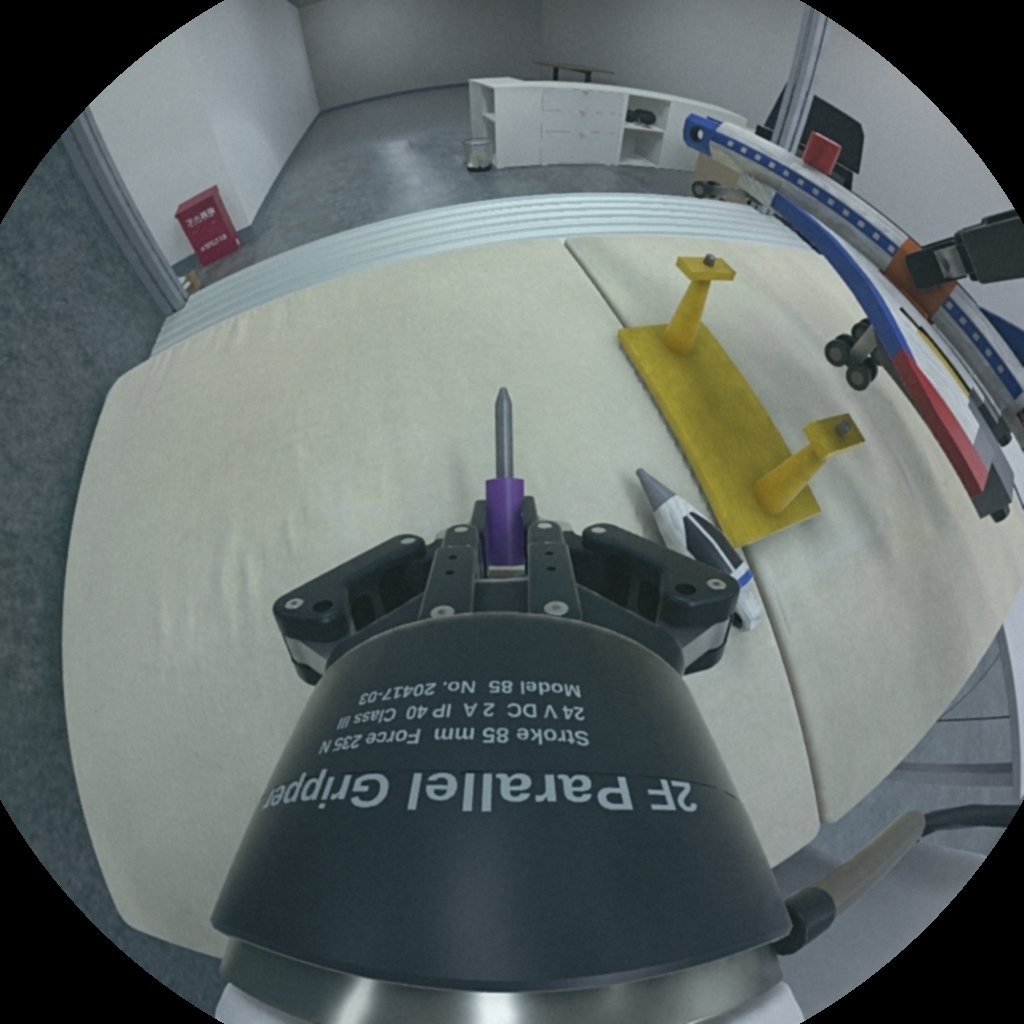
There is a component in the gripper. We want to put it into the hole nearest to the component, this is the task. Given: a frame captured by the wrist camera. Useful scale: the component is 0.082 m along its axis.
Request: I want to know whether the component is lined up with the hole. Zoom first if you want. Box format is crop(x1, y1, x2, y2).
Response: crop(390, 420, 580, 610)
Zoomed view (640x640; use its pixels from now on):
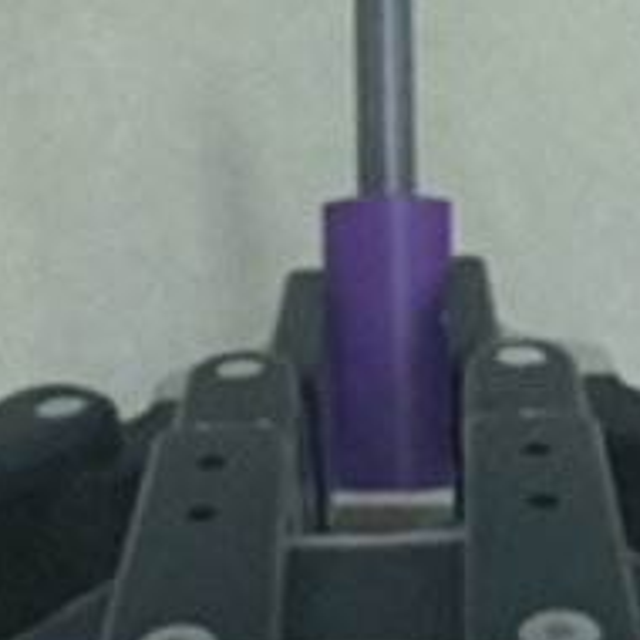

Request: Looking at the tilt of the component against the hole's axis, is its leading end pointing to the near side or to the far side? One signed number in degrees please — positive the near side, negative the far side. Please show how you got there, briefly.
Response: If it were straight, the component would be seen about 76° from end-on
It's seen about 86° from end-on
Its tail end leans 86 - 76 = 10° to the far side, so its leading end points to the near side
Final answer: 10

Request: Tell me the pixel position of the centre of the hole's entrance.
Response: (493, 531)

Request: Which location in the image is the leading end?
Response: (392, 488)

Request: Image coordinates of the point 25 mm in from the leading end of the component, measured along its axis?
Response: (388, 299)

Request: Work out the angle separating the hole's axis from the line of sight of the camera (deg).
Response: 74

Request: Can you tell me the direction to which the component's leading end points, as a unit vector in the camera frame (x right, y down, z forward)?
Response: [0.02, 1.00, -0.06]

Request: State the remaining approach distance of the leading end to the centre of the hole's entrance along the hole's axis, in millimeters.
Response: 5.9 mm

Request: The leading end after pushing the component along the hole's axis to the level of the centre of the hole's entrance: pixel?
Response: (392, 531)

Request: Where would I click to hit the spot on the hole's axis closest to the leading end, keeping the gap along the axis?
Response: (493, 488)
